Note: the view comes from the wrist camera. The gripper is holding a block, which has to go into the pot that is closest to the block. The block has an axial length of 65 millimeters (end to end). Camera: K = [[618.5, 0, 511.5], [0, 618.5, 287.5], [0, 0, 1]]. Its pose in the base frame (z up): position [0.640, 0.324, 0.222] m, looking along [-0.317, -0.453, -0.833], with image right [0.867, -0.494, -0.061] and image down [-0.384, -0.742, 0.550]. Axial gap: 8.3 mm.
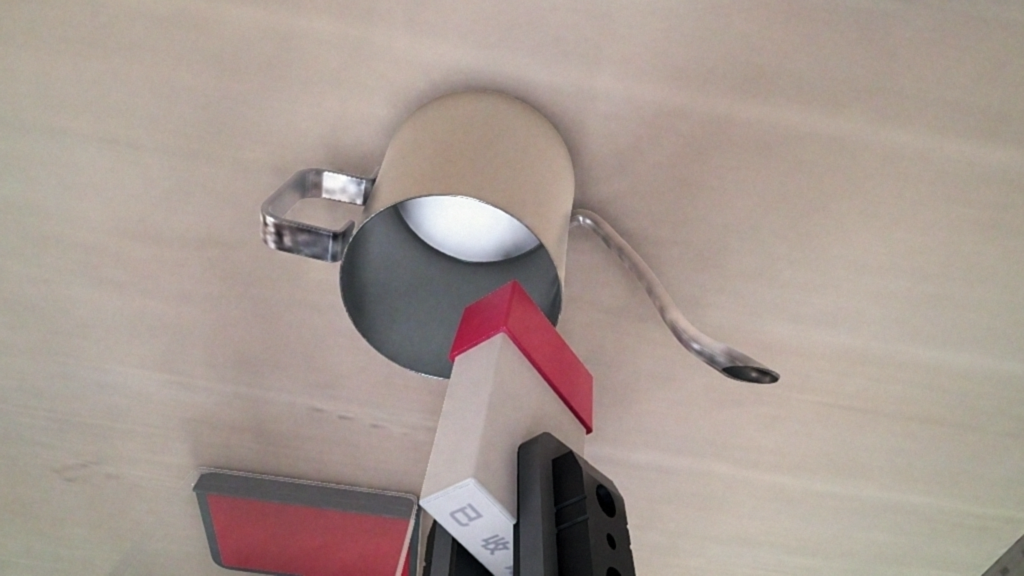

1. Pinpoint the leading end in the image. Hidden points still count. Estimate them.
x=530, y=343
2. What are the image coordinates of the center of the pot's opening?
x=450, y=296
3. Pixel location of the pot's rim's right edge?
x=558, y=313
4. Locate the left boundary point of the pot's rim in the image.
x=340, y=280
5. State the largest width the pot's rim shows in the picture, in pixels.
220
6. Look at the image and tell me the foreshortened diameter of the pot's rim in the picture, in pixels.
180
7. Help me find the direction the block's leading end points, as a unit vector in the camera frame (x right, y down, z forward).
[0.11, -0.51, 0.86]
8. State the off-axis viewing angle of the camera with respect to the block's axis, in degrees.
36.0
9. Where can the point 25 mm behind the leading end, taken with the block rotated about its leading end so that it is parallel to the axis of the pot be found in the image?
x=526, y=407
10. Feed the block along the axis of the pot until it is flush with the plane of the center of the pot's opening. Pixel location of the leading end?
x=531, y=325
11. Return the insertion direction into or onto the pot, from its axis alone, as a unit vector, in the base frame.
[0.00, 0.00, -1.00]
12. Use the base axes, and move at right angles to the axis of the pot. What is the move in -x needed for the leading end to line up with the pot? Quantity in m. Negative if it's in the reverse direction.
0.0154
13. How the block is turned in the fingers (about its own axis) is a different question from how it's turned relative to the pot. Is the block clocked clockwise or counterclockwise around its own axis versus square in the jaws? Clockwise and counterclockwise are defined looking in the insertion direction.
clockwise
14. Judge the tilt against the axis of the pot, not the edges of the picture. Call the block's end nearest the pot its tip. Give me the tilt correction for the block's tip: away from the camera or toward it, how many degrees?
Toward the camera, 2.3°
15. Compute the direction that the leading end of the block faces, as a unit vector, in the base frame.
[0.02, -0.07, -1.00]
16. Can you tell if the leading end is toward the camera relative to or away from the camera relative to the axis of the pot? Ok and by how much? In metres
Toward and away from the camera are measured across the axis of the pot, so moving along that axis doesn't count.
0.0059 m away
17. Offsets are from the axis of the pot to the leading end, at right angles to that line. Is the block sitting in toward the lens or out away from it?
out
